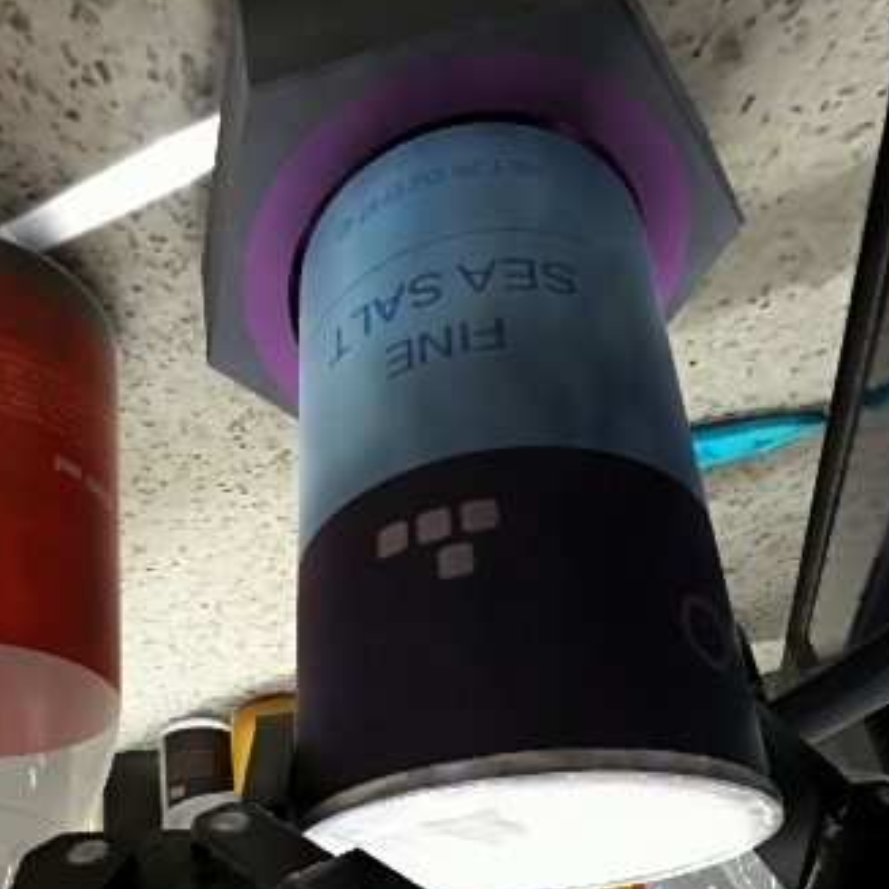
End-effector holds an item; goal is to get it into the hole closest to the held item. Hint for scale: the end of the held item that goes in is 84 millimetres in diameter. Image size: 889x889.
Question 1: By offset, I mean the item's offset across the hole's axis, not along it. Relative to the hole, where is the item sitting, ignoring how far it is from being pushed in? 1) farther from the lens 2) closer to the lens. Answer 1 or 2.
2

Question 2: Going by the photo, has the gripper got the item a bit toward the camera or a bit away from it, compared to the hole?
A bit toward the camera, 2 mm.

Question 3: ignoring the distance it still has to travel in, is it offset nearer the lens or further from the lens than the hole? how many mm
nearer the lens, 2 mm

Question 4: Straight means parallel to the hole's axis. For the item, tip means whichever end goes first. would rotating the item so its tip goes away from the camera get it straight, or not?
no

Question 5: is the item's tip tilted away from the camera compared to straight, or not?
yes

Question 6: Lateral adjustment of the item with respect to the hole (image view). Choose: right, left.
Left

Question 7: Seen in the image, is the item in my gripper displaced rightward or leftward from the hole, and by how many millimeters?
Rightward, 1 mm

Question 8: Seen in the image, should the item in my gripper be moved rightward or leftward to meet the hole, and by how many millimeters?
Leftward, 1 mm

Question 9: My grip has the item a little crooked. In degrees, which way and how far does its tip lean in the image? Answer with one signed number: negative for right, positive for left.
-4.8°

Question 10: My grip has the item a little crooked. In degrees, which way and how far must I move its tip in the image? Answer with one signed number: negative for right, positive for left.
4.8°
